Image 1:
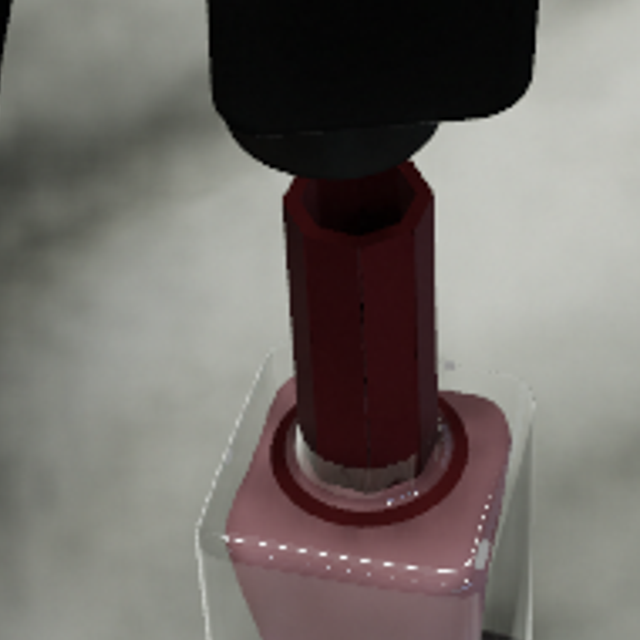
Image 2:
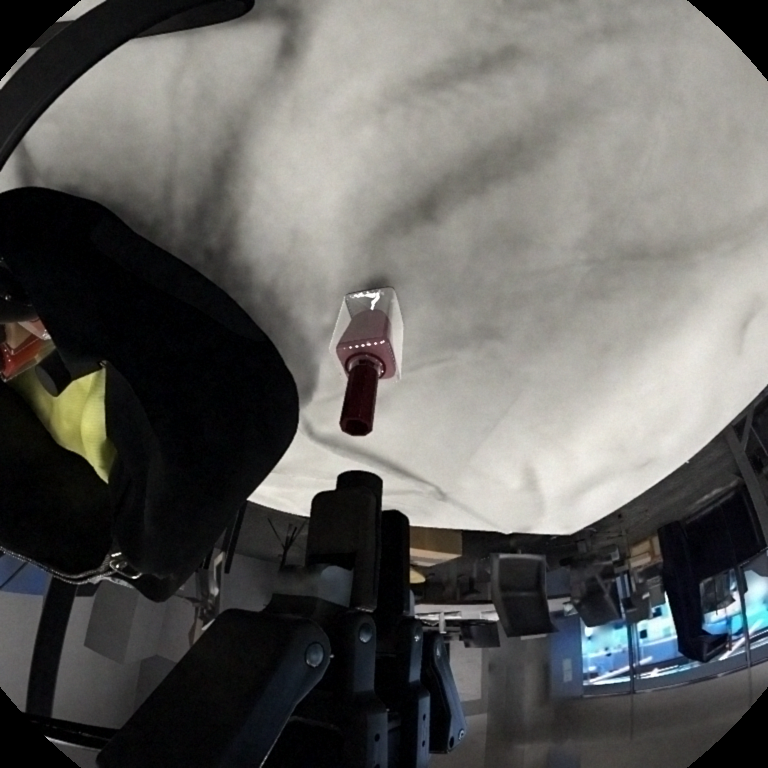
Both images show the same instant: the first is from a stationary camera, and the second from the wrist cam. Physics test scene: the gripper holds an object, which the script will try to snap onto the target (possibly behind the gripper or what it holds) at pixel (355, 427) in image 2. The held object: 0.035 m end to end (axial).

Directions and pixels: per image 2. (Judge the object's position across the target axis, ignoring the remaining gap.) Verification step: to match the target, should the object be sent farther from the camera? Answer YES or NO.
NO
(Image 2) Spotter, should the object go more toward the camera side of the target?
Yes
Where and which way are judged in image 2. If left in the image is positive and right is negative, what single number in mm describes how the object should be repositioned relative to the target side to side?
+4.2 mm
